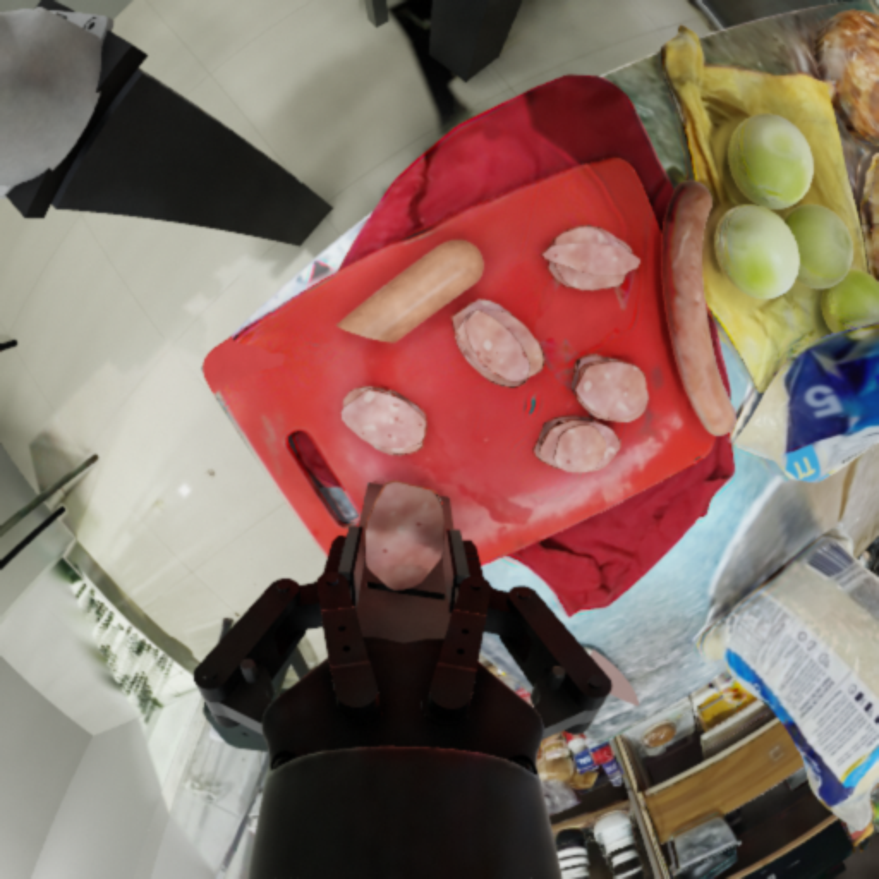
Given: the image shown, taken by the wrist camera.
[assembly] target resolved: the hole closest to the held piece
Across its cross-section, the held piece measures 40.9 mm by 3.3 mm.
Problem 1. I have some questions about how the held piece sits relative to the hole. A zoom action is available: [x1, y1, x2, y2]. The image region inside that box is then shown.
[300, 460, 500, 660]
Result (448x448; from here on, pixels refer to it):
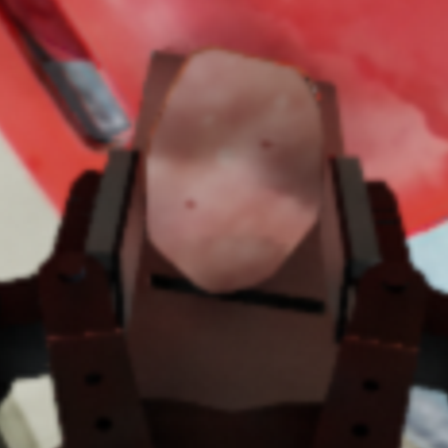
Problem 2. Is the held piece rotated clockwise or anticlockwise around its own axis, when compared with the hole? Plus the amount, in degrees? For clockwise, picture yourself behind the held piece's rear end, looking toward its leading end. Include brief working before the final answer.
Across its leading end, its midline runs from (209, 294) to (271, 279)
Matched to the hole, that would run from (207, 287) to (273, 286)
So it's rolled about 20° anticlockwise
Answer: Anticlockwise, 20°
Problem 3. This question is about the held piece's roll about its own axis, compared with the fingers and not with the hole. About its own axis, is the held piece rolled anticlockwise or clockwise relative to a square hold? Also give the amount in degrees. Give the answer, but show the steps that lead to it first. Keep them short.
Across its leading end, its midline runs from (209, 294) to (271, 279)
Square in the fingers, that would run from (207, 287) to (273, 286)
So it's rolled about 19° anticlockwise
Answer: Anticlockwise, 19°
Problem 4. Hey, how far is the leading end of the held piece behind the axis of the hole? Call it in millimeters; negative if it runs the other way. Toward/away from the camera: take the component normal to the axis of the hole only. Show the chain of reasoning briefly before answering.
Leading end at (240, 287), hole at (237, 295)
Gap along the axis ≈ 4.1 mm
Pushed straight in, it lands at (237, 299)
Its miss has a component of 4.8 px toward the viewer
Scale that way ≈ 2.75 px/mm
Offset = 4.8 / 2.75 = 1.7 mm
Answer: -1.7
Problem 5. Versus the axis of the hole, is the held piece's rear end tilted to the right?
No
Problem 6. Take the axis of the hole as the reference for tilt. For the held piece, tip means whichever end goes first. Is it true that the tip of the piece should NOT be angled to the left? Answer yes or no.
no
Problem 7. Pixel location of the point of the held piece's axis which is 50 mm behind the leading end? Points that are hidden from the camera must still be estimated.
(231, 105)
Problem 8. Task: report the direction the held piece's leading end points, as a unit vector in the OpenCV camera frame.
[0.00, 0.93, 0.38]
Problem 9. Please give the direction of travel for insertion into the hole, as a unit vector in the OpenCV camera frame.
[-0.23, 0.91, 0.35]
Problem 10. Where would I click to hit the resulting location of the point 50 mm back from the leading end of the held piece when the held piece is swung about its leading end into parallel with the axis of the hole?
(286, 108)
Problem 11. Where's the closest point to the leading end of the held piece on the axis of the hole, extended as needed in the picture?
(241, 282)
